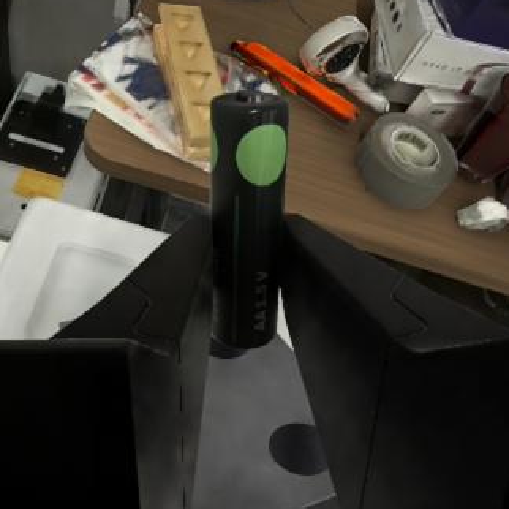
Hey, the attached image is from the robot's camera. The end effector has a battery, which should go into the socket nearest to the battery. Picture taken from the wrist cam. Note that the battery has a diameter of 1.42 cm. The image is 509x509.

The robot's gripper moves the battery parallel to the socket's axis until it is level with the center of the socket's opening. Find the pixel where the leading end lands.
[240, 439]
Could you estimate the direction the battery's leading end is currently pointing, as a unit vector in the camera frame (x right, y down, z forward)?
[0.01, 0.93, 0.37]
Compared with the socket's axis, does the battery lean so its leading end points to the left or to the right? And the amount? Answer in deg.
0°
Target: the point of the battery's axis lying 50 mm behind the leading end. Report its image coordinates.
[249, 95]
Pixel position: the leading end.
[243, 330]
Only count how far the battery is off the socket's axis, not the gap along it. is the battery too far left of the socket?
yes
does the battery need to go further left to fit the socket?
no
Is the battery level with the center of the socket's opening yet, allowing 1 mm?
No
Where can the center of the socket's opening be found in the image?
[301, 447]
